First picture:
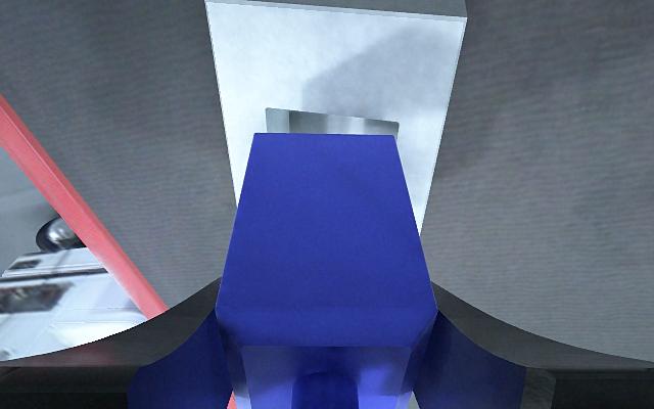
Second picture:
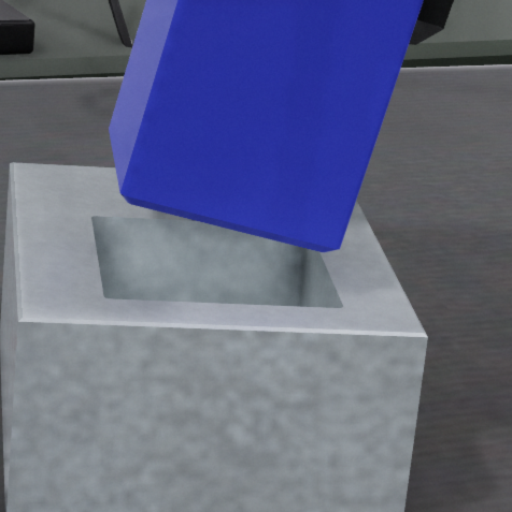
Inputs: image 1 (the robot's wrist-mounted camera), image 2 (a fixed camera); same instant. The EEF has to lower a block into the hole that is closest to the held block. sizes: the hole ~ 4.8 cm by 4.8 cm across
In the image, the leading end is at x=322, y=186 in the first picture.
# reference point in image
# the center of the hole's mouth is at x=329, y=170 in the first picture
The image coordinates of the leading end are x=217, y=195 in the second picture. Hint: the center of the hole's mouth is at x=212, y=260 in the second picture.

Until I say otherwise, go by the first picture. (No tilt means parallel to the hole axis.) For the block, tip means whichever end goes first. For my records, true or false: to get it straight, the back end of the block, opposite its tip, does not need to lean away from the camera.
False

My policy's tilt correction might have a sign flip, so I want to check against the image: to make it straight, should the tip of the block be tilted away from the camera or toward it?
The tip should be tilted toward the camera.

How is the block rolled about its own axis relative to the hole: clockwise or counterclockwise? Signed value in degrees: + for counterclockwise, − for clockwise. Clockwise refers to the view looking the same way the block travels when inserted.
-1

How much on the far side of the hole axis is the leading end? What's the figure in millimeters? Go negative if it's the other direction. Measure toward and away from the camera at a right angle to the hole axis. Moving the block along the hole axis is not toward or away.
-3

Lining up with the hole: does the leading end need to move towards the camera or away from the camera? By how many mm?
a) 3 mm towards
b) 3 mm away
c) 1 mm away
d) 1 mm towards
b
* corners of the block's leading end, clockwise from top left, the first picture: x=255, y=130, x=392, y=133, x=378, y=232, x=264, y=230
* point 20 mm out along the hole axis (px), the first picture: x=318, y=203
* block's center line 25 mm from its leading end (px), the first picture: x=323, y=234
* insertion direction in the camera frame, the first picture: [0.19, -0.64, 0.75]
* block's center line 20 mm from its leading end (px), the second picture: x=245, y=106
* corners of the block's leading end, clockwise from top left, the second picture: x=108, y=137, x=304, y=187, x=335, y=258, x=119, y=203
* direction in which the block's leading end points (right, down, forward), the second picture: [-0.30, 0.91, 0.29]
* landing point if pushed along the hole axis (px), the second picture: x=211, y=255
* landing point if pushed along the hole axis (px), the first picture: x=329, y=164

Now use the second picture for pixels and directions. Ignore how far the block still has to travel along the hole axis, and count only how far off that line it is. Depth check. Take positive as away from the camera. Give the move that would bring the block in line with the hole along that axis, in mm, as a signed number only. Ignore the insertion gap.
-3
